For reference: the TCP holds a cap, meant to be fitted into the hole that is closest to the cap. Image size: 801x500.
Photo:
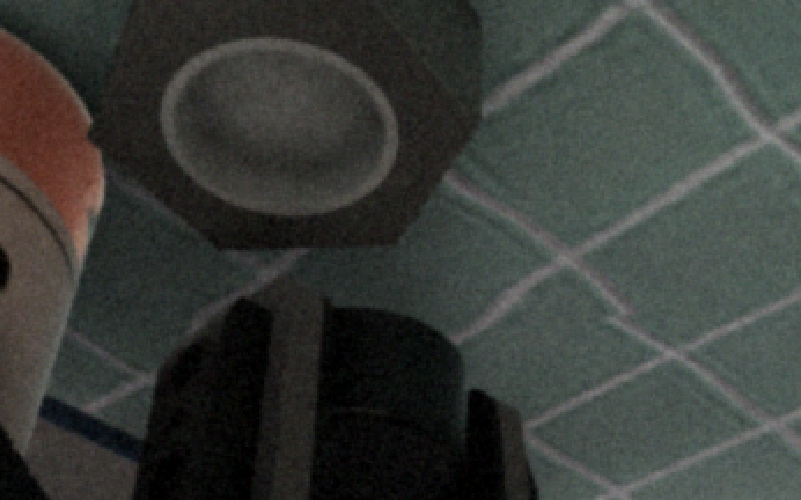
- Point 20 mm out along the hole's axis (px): (262, 233)
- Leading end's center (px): (361, 371)
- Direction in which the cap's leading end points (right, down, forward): [0.05, -0.74, 0.67]
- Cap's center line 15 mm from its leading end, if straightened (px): (354, 461)
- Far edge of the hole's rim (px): (274, 206)
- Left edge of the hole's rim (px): (173, 119)
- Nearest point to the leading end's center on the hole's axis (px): (255, 273)
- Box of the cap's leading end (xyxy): [256, 305, 467, 429]
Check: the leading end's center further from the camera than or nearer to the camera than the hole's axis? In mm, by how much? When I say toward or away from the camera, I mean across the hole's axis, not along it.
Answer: Further, 19.0 mm
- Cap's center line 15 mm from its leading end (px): (353, 462)
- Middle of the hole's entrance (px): (279, 133)
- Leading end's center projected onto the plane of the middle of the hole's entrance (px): (373, 233)
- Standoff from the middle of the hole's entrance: 27.3 mm
